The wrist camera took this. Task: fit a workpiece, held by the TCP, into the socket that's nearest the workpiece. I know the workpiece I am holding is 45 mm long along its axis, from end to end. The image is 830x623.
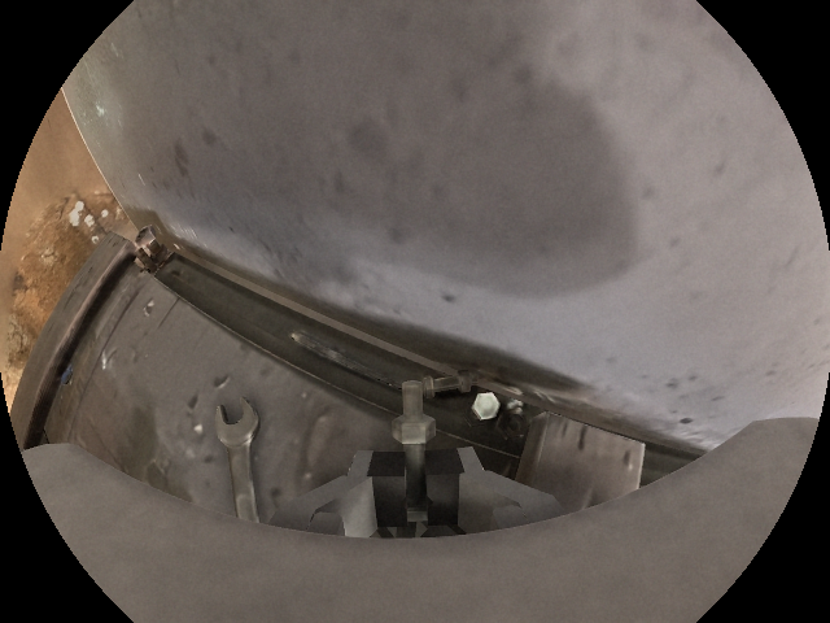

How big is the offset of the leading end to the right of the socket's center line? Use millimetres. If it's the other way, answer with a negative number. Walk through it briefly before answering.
Leading end at (417, 512), socket at (406, 528)
Gap along the axis ≈ 4.4 mm
Pushed straight in, it lands at (416, 522)
Its miss has a component of 8.7 px to the right
Scale that way ≈ 3.12 px/mm
Offset = 8.7 / 3.12 = 2.8 mm
Answer: 2.8

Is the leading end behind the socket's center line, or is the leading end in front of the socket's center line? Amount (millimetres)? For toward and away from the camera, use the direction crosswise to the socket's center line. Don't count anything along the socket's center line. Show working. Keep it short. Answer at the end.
Leading end at (417, 512), socket at (406, 528)
Gap along the axis ≈ 4.4 mm
Pushed straight in, it lands at (416, 522)
Its miss has a component of 6.1 px away from the viewer
Scale that way ≈ 1.8 px/mm
Offset = 6.1 / 1.8 = 3.4 mm
Answer: behind, 3.4 mm
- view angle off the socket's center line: 50 deg
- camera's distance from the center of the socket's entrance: 10.0 cm
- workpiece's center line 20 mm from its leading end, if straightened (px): (421, 460)
